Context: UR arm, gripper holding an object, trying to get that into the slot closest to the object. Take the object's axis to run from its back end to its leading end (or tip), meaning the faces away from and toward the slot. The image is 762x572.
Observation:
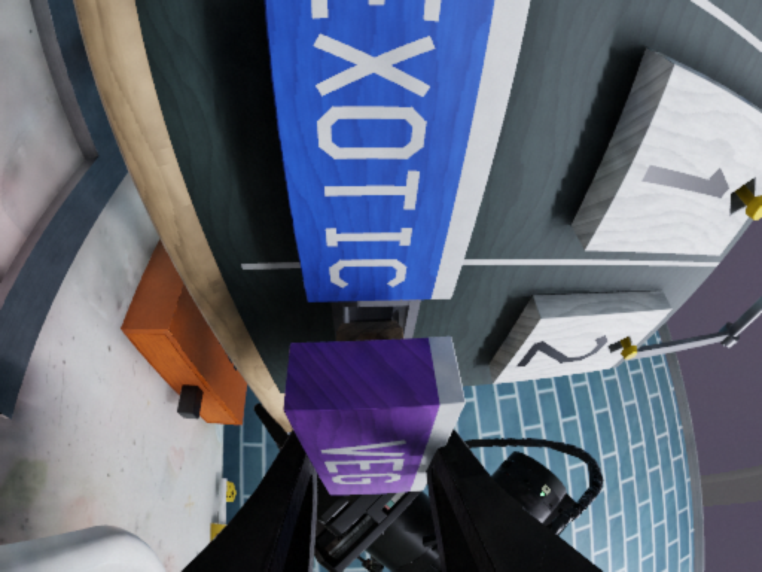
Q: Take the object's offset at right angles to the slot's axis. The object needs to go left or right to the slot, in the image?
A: Right
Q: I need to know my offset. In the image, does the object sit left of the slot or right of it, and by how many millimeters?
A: Left of it, 1.7 mm
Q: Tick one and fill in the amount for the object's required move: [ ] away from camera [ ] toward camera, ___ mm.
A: Away from camera, 10.8 mm
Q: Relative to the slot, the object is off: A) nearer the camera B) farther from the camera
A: A
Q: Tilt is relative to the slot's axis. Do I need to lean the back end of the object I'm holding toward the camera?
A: No.
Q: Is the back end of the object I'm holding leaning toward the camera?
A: Yes.
